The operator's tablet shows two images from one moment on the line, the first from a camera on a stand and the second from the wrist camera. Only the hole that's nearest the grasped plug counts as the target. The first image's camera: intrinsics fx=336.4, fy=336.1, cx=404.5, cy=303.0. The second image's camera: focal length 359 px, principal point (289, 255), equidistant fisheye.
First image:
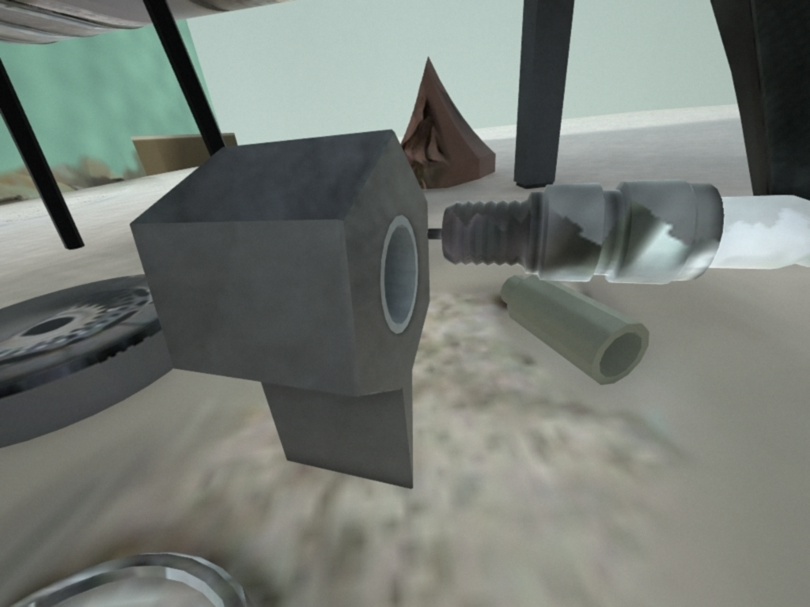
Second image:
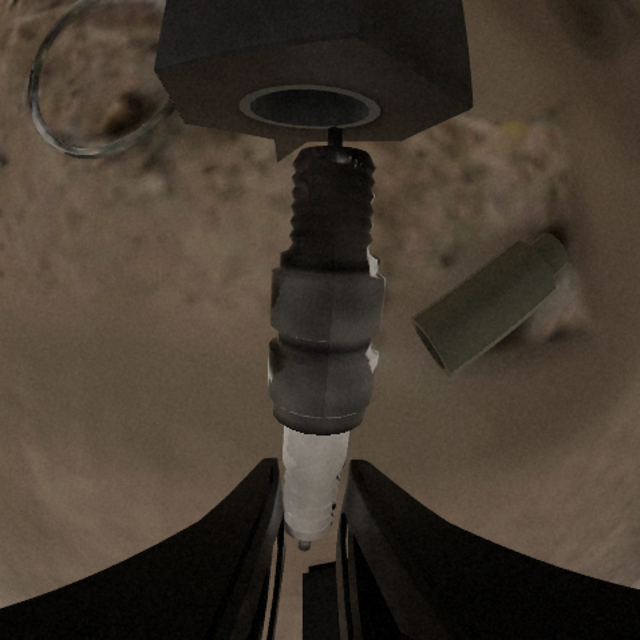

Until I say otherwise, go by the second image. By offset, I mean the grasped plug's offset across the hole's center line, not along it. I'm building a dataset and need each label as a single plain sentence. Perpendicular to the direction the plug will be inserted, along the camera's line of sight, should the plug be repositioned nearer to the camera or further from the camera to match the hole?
It should be repositioned further from the camera.
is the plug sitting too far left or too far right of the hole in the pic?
too far right
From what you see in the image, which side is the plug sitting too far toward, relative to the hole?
The right
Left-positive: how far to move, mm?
4.5 mm
